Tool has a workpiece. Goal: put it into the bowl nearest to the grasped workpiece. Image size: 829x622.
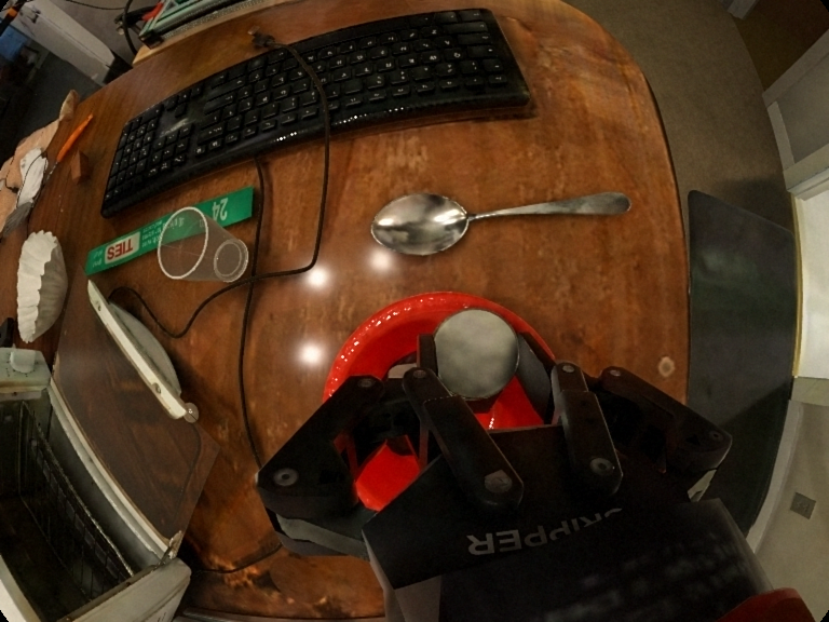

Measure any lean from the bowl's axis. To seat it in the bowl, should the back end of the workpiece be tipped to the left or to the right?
left
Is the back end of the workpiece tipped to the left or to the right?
right
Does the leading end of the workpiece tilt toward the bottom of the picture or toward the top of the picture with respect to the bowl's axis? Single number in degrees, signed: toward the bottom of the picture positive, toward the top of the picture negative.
+8.2
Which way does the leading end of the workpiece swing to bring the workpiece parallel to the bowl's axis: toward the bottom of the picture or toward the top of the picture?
up
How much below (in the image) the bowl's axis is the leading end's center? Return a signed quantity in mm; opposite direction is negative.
-40
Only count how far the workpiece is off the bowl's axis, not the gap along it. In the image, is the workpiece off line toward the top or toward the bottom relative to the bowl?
Toward the top
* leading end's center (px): (472, 354)
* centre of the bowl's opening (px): (445, 425)
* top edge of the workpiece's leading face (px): (471, 310)
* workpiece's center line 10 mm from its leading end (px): (476, 352)
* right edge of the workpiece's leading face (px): (516, 354)
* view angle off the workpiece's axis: 11.5°
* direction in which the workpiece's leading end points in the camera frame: [-0.01, 0.22, 0.98]
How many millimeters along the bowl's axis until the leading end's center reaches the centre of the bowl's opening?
Can't tell exactly when looking along the axis: roughly 4 to 25 mm. A look from the side would help.
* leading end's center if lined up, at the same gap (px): (444, 432)
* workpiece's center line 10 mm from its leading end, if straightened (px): (473, 355)
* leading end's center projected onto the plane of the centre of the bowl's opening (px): (471, 353)
